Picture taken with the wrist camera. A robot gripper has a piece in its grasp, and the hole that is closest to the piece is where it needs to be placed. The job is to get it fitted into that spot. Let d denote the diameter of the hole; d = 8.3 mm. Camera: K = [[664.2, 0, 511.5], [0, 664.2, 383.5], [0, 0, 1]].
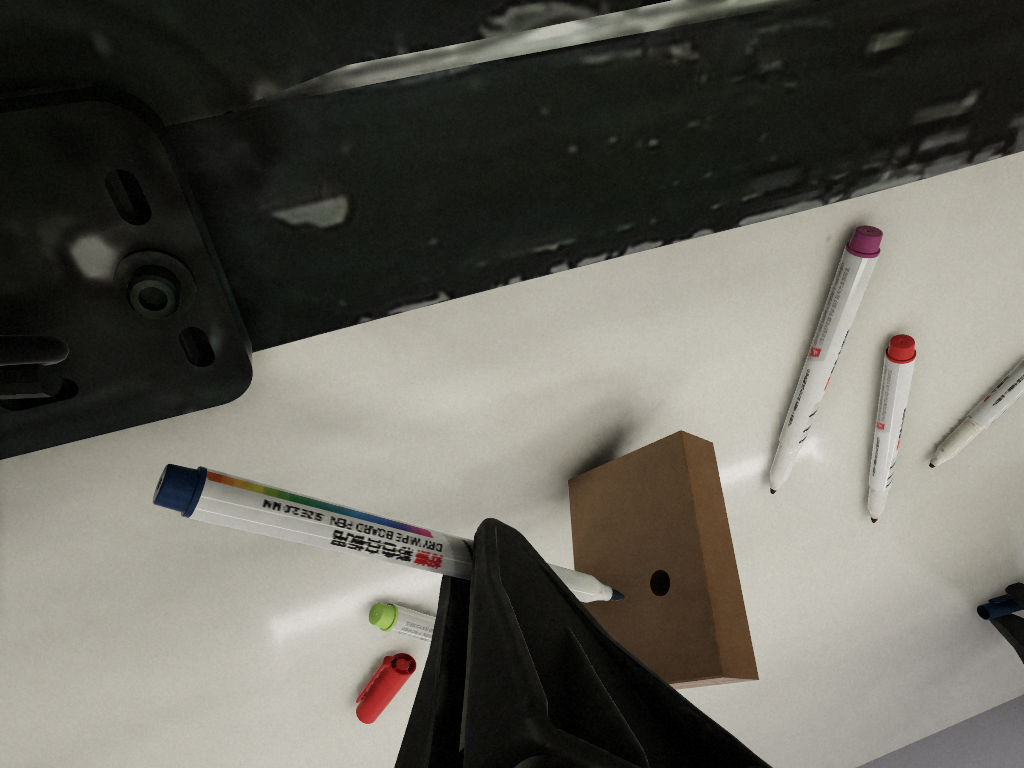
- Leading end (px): (623, 597)
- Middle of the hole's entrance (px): (660, 583)
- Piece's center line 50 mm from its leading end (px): (493, 565)
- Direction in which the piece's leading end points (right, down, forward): [0.80, 0.34, 0.50]
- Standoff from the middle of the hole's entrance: 14 mm
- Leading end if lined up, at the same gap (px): (630, 577)
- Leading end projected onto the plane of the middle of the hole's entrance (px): (653, 602)
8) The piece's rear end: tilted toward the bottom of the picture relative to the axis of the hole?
No
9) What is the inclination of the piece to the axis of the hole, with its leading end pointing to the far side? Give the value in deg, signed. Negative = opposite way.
-3
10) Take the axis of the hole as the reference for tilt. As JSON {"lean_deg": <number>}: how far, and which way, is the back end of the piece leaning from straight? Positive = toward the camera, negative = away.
{"lean_deg": -3}
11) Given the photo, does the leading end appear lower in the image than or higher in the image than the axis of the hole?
Lower
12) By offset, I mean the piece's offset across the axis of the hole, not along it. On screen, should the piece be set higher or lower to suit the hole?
higher
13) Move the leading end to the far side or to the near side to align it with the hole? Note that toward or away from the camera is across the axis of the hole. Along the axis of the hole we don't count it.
Near side
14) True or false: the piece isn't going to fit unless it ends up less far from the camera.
True
